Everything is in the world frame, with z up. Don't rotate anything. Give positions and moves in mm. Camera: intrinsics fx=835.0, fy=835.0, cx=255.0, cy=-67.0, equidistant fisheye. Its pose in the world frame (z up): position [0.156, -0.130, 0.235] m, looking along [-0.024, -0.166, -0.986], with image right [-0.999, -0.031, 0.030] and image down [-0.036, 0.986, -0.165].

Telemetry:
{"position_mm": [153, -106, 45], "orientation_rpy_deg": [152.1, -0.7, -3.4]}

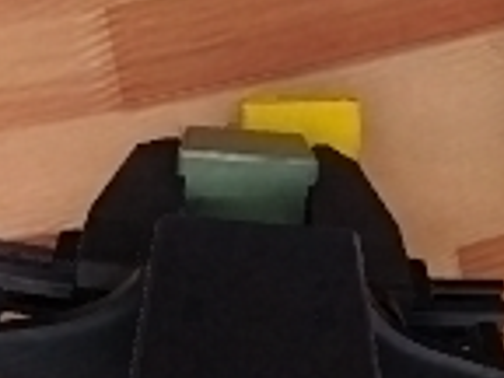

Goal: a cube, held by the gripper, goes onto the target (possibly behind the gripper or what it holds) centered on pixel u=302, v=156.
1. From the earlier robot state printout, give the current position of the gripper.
[153, -106, 45]
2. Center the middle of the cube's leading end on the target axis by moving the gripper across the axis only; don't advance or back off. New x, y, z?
[138, -113, 45]
